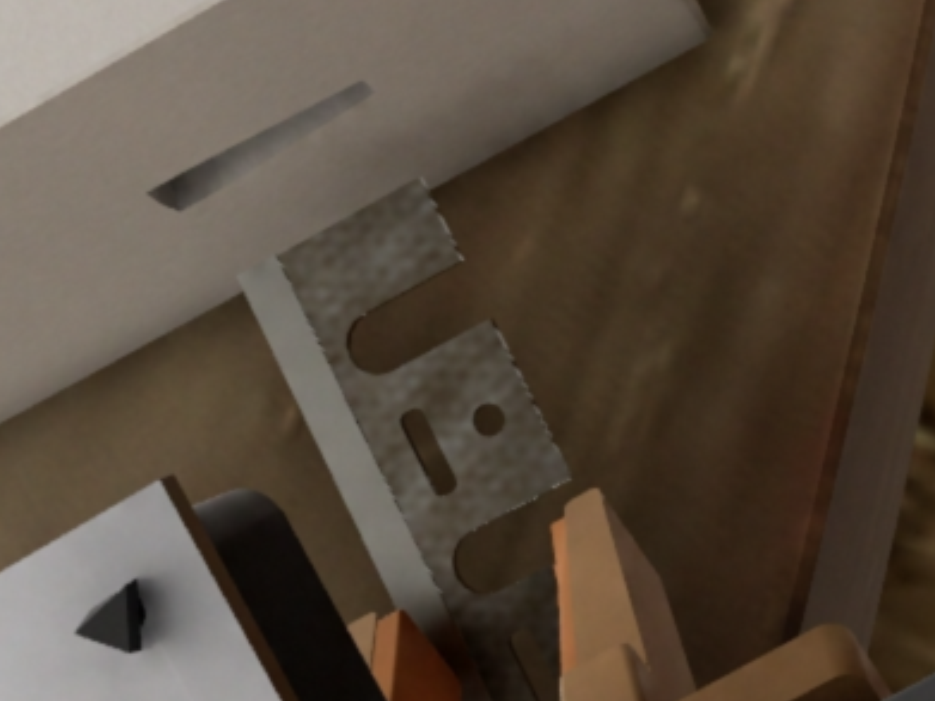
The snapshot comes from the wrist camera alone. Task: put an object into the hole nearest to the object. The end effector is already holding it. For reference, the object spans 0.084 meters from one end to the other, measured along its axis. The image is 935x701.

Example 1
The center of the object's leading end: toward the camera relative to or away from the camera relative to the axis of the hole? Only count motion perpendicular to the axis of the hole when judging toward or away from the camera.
Toward
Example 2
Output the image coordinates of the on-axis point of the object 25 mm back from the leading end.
(424, 421)
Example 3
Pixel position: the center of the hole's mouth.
(264, 146)
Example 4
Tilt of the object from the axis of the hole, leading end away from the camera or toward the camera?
Toward
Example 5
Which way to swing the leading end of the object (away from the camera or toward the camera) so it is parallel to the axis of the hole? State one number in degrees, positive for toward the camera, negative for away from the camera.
-13
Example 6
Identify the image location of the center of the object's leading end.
(329, 227)
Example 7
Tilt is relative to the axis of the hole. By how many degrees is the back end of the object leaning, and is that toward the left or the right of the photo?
5°, toward the right.
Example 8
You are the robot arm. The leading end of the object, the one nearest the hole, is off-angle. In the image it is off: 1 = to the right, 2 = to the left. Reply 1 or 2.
2
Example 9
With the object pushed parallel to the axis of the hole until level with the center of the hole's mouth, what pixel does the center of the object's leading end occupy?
(291, 129)
